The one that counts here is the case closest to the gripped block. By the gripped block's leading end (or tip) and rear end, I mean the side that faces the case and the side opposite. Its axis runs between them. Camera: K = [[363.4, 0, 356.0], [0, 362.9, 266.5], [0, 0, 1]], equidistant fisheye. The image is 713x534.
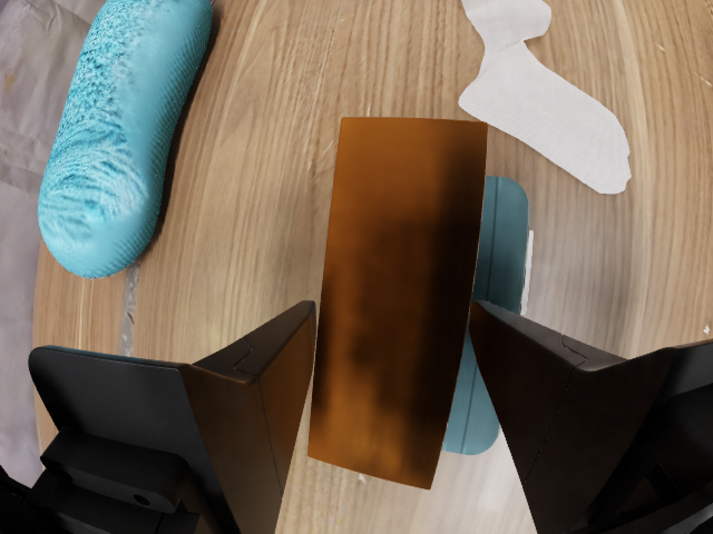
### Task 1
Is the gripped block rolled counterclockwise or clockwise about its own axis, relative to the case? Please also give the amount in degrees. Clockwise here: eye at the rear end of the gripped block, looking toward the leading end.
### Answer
Clockwise, 1.5°
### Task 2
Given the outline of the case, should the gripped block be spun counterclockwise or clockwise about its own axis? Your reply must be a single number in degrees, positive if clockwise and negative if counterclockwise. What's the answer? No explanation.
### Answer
-1.5
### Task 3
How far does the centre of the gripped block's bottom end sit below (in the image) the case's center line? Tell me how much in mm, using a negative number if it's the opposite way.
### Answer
-5.0
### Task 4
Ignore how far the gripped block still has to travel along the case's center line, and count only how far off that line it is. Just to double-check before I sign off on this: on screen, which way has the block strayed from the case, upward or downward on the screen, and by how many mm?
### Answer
Upward, 5.0 mm
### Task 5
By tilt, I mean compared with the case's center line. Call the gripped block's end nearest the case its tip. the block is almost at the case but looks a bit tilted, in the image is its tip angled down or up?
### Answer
its tip is angled up.
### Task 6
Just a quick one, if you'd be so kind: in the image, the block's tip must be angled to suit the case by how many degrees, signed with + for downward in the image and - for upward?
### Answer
+8.0°
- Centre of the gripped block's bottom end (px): [416, 295]
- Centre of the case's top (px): [419, 308]
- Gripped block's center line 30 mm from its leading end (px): [397, 308]
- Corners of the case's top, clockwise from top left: [355, 174], [520, 182], [482, 452], [322, 416]
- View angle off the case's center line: 11.0°
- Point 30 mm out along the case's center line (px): [401, 310]
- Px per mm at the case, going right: 2.5
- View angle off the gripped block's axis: 12.3°
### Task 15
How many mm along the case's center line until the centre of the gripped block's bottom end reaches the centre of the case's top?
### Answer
Unclear from nearly end-on: probably 5 to 21 mm. A look from the side would settle it.
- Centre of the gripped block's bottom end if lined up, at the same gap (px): [414, 309]
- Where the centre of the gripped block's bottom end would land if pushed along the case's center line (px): [421, 295]
